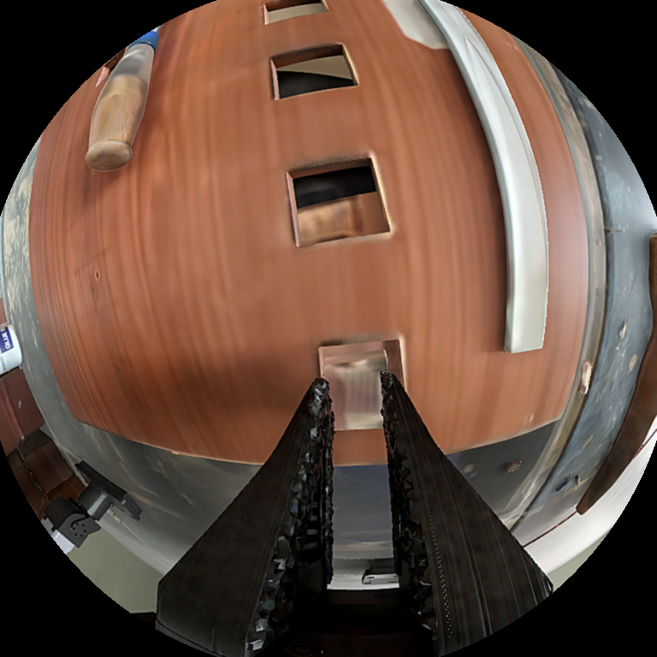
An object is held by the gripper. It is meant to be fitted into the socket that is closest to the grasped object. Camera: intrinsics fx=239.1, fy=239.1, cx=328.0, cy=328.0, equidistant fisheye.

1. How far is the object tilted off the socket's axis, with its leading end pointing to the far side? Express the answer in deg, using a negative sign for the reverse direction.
-8

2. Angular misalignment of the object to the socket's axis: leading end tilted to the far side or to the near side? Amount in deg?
8° to the near side

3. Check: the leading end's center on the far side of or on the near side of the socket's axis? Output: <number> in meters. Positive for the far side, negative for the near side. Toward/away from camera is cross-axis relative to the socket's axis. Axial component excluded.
-0.0010

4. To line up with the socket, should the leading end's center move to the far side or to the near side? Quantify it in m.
0.0010 m to the far side

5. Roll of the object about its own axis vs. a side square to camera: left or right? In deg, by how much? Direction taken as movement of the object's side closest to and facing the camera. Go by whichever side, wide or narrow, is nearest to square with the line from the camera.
4° left

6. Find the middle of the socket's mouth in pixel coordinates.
(361, 376)

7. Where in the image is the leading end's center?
(356, 388)

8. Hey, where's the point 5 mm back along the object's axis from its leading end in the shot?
(356, 397)

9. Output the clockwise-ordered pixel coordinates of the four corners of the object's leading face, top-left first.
(320, 353), (385, 348), (385, 417), (332, 420)

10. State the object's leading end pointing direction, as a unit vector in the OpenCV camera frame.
[0.09, -0.42, 0.90]

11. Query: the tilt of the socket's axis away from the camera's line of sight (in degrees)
28

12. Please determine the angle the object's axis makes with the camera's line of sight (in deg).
40

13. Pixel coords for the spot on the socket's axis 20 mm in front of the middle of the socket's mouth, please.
(362, 403)

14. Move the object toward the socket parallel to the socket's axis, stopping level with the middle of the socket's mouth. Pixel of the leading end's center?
(355, 374)
